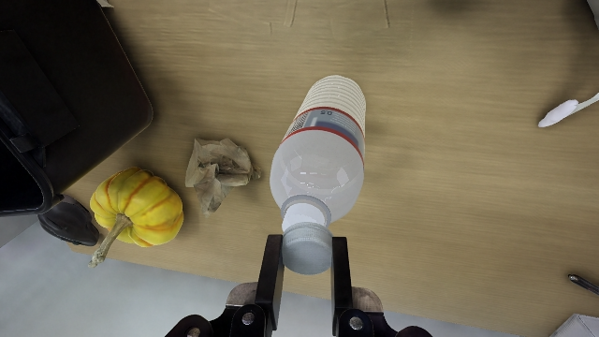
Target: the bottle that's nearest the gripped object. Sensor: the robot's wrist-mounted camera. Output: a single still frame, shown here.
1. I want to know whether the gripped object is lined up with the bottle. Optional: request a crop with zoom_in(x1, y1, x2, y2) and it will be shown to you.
zoom_in(250, 170, 360, 280)
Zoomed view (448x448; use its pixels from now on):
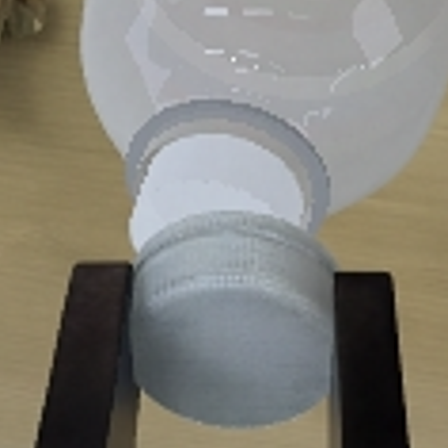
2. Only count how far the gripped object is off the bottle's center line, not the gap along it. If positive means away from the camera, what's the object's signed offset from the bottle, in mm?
+1.9 mm
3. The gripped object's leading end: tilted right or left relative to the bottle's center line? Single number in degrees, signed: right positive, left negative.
-7
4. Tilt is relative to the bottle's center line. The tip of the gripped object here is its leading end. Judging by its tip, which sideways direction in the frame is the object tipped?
Left
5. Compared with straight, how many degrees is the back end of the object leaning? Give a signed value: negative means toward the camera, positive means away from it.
-2°
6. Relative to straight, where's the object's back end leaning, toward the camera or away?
It's leaning toward the camera.
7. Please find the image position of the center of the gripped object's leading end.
(236, 290)
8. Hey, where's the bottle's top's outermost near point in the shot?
(224, 183)
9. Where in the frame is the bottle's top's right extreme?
(292, 265)
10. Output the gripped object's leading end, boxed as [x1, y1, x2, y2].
[128, 209, 344, 362]
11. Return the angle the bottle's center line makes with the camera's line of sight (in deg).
47 degrees
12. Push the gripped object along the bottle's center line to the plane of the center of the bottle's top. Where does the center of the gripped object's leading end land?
(242, 262)
